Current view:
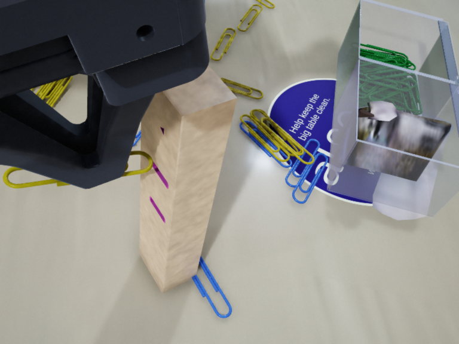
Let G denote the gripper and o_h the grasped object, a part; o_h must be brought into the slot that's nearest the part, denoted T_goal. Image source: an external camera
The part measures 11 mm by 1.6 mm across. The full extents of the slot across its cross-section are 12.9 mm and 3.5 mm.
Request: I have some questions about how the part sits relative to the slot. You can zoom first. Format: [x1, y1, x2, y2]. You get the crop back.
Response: [100, 110, 200, 210]
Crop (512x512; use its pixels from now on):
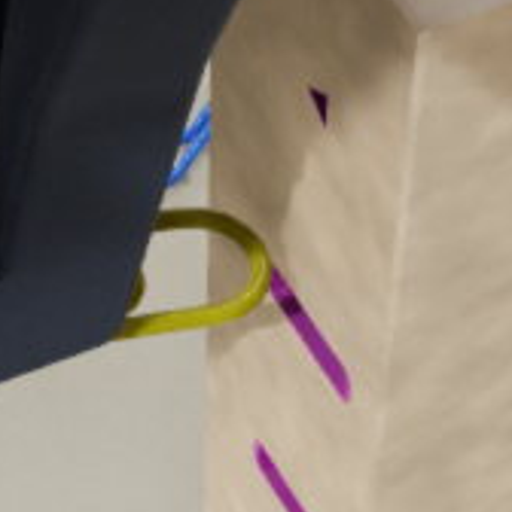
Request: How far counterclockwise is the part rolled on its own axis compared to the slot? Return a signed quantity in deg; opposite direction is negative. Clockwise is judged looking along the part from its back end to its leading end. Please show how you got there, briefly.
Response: Across its leading end, its midline runs from [254, 219] to [284, 292]
Matched to the slot, that would run from [254, 219] to [284, 292]
So it's rolled about 0°
Answer: 0
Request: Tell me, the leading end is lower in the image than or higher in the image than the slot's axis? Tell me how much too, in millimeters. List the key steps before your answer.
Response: Leading end at [268, 255], slot at [305, 327]
Gap along the axis ≈ 1.9 mm
Pushed straight in, it lands at [292, 247]
Its miss has a component of 79.7 px up in the image
Scale that way ≈ 13.43 px/mm
Offset = 79.7 / 13.43 = 5.9 mm
Answer: Higher, 5.9 mm
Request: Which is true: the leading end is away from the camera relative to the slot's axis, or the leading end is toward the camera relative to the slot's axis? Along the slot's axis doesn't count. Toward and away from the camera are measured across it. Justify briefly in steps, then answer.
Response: Leading end at [268, 255], slot at [305, 327]
Gap along the axis ≈ 1.9 mm
Pushed straight in, it lands at [292, 247]
Its miss has a component of 17.2 px toward the camera
Scale that way ≈ 4.36 px/mm
Offset = 17.2 / 4.36 = 3.9 mm
Answer: Toward
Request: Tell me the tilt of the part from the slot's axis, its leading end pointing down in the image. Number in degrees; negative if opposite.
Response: 12
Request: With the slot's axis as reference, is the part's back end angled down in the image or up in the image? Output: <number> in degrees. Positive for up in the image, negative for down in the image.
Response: 12
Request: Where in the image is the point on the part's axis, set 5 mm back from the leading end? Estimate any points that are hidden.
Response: [202, 265]
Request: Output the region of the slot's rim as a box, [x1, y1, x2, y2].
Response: [265, 260, 346, 395]
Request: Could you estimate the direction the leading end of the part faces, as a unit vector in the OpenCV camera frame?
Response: [0.88, -0.15, 0.45]
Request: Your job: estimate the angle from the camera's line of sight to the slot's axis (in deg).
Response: 71°
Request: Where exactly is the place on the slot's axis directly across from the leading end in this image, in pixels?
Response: [282, 336]
